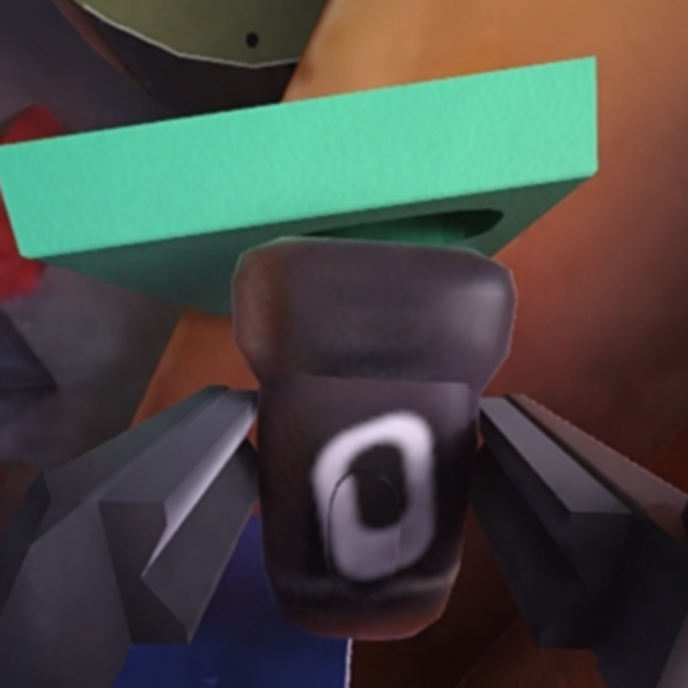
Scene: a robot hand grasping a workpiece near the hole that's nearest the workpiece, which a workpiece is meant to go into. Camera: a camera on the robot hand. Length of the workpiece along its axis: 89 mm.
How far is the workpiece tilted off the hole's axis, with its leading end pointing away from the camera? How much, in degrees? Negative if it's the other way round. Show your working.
If it were straight, the workpiece would be seen about 77° from end-on
It's seen about 85° from end-on
Its back end leans 85 - 77 = 8° further from the camera, so its leading end points nearer to the camera
=> -8
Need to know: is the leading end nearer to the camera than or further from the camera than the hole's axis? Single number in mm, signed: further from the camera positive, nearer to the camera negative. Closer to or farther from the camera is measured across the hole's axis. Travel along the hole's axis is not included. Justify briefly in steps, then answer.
Leading end at (377, 245), hole at (379, 240)
Gap along the axis ≈ 6.9 mm
Pushed straight in, it lands at (372, 205)
Its miss has a component of 34.3 px nearer to the camera
Scale that way ≈ 1.35 px/mm
Offset = 34.3 / 1.35 = 25.4 mm
=> -25.4
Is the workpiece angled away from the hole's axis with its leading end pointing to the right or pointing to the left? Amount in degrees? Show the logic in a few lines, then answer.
Leading end at (377, 245)
50 mm back along its center line: (365, 484)
If it were straight, that would be at (408, 493)
The difference has a component of 43.4 px to the left
At about 4.42 px/mm, that's 43.4 / 4.42 = 9.8 mm
Its back end leans asin(9.8 / 50) = 11° that way, so its leading end points to the right
=> 11° right
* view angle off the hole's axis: 77°
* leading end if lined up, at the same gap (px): (383, 270)
